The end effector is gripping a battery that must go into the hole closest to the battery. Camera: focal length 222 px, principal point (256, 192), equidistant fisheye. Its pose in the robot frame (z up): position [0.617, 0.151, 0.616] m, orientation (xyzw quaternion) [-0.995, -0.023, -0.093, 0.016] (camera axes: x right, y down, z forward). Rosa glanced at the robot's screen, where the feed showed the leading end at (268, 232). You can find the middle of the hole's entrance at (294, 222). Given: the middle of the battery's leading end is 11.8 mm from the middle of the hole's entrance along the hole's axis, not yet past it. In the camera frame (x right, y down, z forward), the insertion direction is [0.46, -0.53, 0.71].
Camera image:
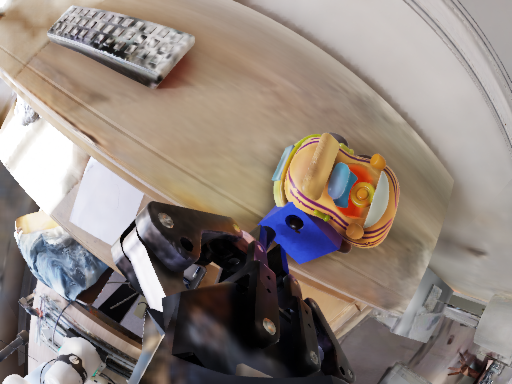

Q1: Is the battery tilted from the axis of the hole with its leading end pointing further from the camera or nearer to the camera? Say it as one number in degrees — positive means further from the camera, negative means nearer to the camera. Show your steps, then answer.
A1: If it were straight, the battery would be seen about 51° from end-on
It's seen about 51° from end-on
Its back end leans 51 - 51 = 0°
Final answer: 0
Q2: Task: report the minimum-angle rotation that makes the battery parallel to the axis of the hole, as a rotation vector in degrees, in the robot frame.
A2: [0, 0, 0]
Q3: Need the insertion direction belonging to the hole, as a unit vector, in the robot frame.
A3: [0.56, 0.58, -0.60]
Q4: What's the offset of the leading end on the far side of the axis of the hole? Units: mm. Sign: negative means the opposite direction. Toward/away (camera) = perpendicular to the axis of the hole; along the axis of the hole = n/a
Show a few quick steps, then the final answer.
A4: Leading end at (268, 232), hole at (294, 222)
Gap along the axis ≈ 11.8 mm
Pushed straight in, it lands at (274, 223)
Its miss has a component of 10.6 px further from the camera
Scale that way ≈ 0.83 px/mm
Offset = 10.6 / 0.83 = 12.8 mm
Final answer: 12.8
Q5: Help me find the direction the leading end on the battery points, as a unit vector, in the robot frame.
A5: [0.56, 0.57, -0.60]
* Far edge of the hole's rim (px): (290, 228)
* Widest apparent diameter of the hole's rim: 20 px
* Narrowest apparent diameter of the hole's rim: 14 px
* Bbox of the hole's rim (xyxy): [285, 214, 303, 230]
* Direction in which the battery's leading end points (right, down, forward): [0.46, -0.53, 0.71]
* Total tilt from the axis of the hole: 0 deg
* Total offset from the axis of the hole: 19.1 mm
